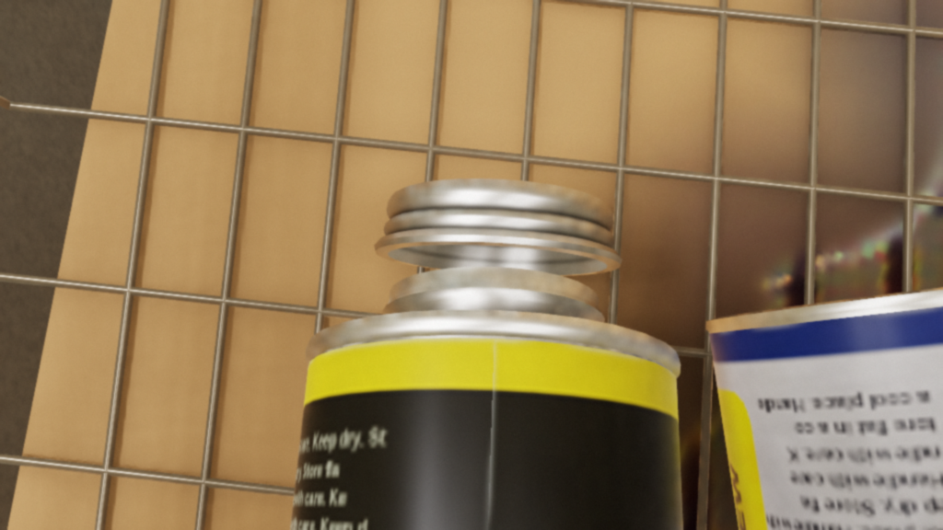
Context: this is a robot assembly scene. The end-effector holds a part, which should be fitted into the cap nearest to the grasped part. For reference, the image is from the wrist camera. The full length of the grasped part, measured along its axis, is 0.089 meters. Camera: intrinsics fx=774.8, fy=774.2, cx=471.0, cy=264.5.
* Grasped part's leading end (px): [493, 300]
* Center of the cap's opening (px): [497, 261]
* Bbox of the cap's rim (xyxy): [388, 244, 607, 275]
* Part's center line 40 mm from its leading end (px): [486, 518]
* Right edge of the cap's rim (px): [606, 268]
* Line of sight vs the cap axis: 83°
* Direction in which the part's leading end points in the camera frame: [0.04, -0.94, 0.33]
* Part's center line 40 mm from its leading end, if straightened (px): [481, 514]
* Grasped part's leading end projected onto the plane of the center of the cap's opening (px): [496, 258]

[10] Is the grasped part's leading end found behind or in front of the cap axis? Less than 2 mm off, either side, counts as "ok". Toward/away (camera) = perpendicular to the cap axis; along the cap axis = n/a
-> In front

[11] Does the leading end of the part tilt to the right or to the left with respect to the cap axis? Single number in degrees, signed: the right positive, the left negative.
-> -1

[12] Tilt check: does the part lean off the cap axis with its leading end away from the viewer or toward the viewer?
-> Away

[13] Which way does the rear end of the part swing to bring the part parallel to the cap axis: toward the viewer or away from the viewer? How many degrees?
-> Away, 12°

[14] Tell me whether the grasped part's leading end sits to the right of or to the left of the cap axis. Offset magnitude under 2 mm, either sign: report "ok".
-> ok
